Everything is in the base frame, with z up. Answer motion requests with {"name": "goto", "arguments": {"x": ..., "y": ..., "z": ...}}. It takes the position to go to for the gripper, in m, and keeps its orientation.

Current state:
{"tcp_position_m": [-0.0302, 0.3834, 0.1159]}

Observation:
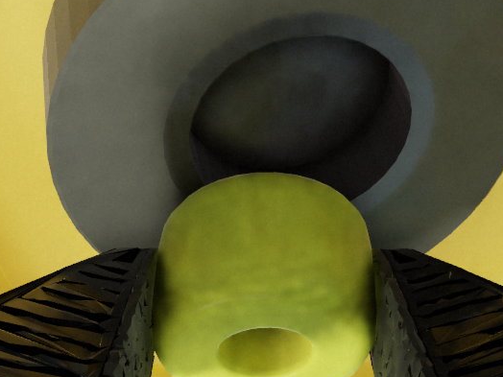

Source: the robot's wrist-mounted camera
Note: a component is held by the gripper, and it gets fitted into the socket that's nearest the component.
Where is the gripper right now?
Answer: [-0.0302, 0.3834, 0.1159]
